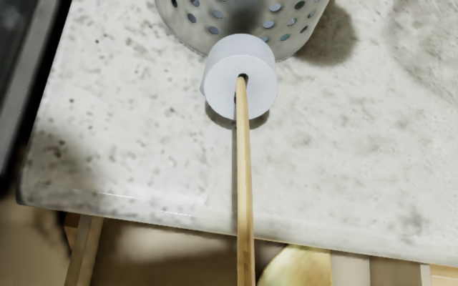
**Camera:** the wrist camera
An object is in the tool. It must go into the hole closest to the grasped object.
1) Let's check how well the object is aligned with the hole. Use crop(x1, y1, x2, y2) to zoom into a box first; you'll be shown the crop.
crop(170, 20, 310, 160)
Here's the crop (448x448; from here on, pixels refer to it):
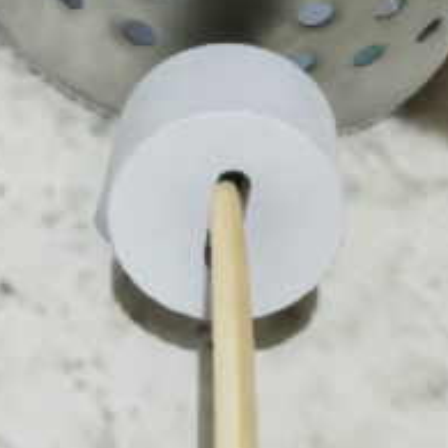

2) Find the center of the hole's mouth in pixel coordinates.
(226, 222)

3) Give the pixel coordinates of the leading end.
(229, 217)

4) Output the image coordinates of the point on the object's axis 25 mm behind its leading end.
(228, 295)

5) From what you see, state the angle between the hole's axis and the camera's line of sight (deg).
29

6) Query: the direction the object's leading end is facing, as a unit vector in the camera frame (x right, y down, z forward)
[0.02, -0.58, 0.82]

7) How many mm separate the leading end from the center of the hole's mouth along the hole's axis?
2.9 mm

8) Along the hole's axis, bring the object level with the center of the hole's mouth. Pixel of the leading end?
(229, 208)

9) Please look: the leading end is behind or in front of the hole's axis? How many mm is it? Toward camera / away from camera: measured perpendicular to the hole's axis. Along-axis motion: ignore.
2.5 mm in front

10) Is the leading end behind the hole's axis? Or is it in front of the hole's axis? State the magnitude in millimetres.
2.5 mm in front

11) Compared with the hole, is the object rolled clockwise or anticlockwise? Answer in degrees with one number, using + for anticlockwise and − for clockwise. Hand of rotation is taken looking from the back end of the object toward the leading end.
16

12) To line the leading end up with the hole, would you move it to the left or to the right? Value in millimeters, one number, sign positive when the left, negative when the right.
0.5

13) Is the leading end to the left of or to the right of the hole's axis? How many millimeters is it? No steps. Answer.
0.5 mm right

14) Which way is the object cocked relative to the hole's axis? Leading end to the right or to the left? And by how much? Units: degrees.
0°
